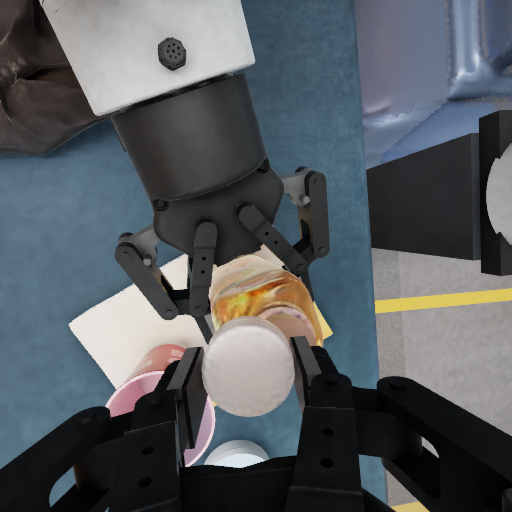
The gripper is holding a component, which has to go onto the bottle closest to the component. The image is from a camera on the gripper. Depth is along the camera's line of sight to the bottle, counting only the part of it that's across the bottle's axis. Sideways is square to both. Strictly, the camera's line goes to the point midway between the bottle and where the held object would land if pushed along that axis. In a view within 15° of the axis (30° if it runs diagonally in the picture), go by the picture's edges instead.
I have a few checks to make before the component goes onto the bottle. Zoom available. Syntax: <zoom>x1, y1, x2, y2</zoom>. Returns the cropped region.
<zoom>110, 240, 320, 450</zoom>
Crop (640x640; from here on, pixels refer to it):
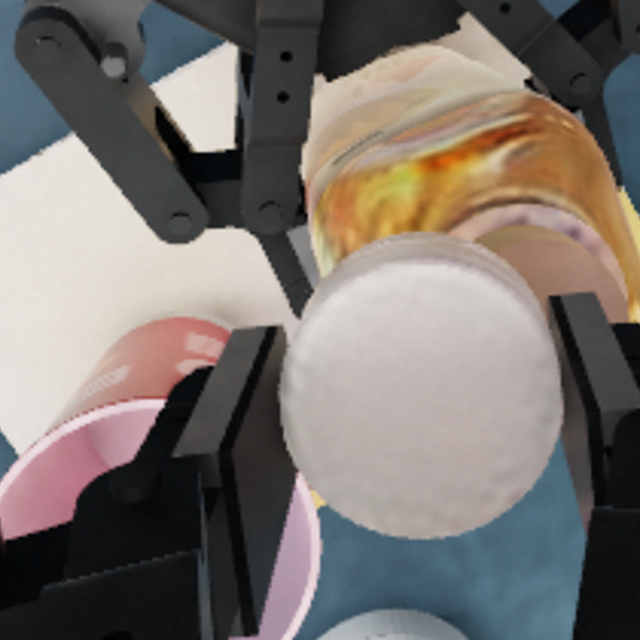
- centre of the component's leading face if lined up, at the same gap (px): (544, 353)

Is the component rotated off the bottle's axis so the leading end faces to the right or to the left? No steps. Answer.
right
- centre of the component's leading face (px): (423, 358)

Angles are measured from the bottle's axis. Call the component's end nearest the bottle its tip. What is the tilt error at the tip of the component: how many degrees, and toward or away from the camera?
5° away from the camera

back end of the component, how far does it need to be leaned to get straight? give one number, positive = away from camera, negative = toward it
+5°
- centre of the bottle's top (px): (535, 340)
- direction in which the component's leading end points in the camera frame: [-0.01, -0.06, 1.00]
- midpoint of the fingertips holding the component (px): (422, 391)

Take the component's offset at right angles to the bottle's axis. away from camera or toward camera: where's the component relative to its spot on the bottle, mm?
toward camera, 8.6 mm

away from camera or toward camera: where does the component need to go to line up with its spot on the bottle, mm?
away from camera, 8.6 mm
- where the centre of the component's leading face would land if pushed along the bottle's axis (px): (418, 344)
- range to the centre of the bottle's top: 17.0 cm
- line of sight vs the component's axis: 20°
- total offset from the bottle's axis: 18.7 mm
